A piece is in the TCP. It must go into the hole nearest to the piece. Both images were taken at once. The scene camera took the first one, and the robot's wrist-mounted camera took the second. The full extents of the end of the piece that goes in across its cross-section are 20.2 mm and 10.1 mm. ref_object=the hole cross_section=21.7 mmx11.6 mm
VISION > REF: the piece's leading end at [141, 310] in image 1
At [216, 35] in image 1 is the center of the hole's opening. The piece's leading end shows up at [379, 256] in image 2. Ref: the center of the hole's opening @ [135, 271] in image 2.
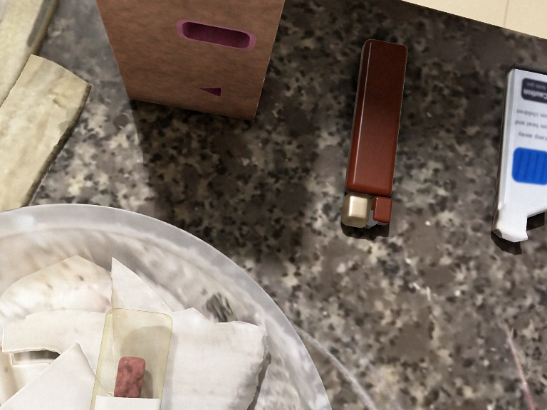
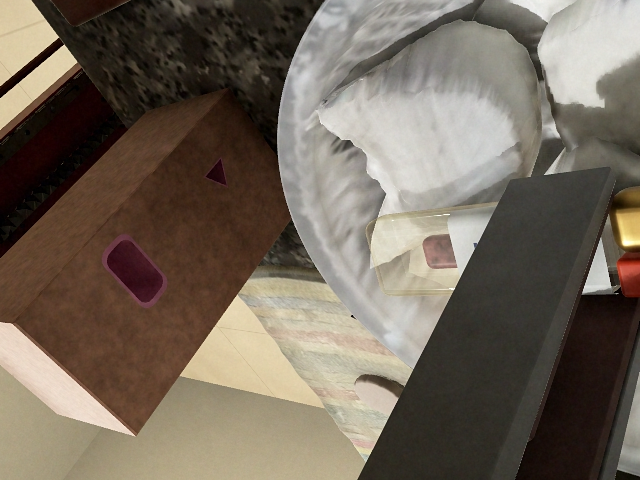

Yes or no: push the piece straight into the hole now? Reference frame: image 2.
No. Twist the piece 25.8° anticlockwise, as seen from its back end. Move the piece 3.3 mm toward the bottom of the picture and 14.8 mm toward the viewer. Then guide it straight in.
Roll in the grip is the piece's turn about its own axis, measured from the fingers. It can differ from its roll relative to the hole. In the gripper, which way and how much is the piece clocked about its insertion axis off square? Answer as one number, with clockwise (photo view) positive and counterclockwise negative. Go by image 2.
26.7°
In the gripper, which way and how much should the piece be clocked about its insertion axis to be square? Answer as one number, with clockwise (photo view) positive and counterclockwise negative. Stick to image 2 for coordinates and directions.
-26.7°
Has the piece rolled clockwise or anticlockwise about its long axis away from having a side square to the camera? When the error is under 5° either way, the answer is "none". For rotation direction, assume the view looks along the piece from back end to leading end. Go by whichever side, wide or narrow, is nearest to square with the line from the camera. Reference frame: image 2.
anticlockwise
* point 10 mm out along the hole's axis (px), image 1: [210, 64]
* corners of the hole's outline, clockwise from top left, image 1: [181, 20], [250, 33], [248, 49], [183, 37]
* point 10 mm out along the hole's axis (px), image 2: [153, 271]
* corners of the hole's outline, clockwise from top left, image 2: [125, 235], [166, 281], [145, 307], [102, 261]
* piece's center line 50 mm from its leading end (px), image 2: [572, 244]
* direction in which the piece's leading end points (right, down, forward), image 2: [-0.72, 0.06, 0.69]
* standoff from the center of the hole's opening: 88.6 mm
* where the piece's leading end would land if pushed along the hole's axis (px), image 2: [173, 260]
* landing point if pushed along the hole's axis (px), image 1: [191, 48]
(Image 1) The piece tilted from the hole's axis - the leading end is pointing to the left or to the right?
left
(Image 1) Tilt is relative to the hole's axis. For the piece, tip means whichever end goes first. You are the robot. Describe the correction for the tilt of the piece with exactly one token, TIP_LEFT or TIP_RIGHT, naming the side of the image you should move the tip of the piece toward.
TIP_RIGHT
